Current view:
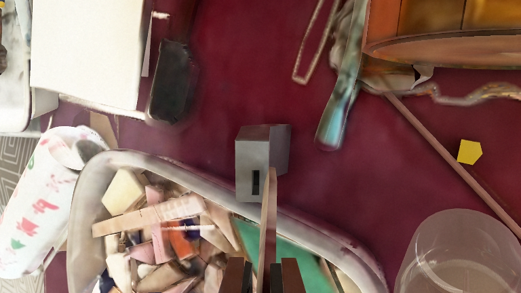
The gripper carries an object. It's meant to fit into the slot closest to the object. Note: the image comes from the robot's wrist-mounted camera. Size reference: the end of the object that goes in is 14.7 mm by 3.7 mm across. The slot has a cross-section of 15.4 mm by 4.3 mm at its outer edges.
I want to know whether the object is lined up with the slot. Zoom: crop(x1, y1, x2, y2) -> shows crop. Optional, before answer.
crop(220, 130, 320, 230)
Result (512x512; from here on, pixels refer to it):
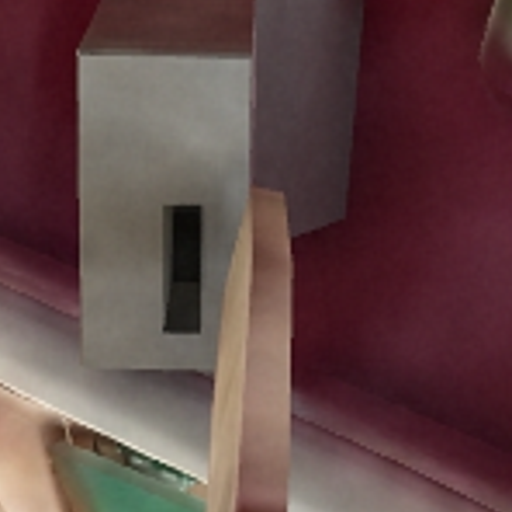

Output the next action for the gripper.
Twist the object 13° counterclockwise, as seen from its tail end. Shift the object 7.5 mm left and 6.5 mm farther from the camera. Then guide it straight in.
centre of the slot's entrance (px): [182, 269]
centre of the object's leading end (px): [253, 241]
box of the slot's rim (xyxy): [162, 204, 202, 333]
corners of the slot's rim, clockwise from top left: [163, 204], [202, 205], [200, 333], [162, 332]
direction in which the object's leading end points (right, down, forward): [0.04, -0.27, 0.96]
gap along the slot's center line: 6.7 mm
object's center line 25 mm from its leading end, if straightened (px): [250, 334]
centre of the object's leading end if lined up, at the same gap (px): [179, 291]
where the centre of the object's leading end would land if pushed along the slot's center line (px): [254, 221]
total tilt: 1°
